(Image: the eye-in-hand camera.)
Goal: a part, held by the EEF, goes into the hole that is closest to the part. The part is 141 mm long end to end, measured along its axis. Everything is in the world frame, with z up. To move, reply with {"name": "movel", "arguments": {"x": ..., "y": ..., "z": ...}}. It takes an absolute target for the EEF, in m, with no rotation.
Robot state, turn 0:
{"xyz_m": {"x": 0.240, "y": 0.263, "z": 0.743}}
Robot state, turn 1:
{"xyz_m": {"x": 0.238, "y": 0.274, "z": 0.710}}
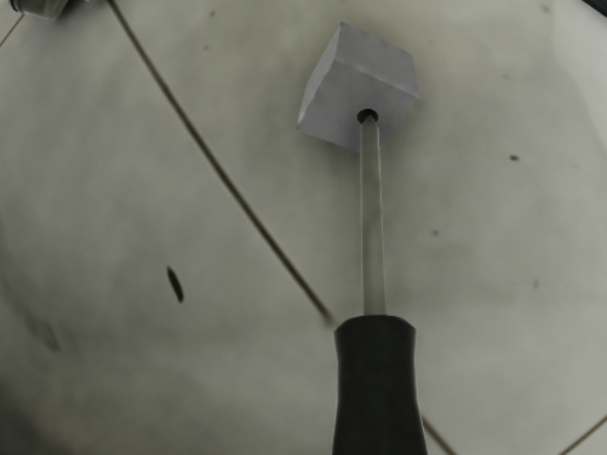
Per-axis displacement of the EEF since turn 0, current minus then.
{"x": -0.002, "y": 0.011, "z": -0.033}
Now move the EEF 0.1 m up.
{"name": "movel", "arguments": {"x": 0.238, "y": 0.274, "z": 0.810}}
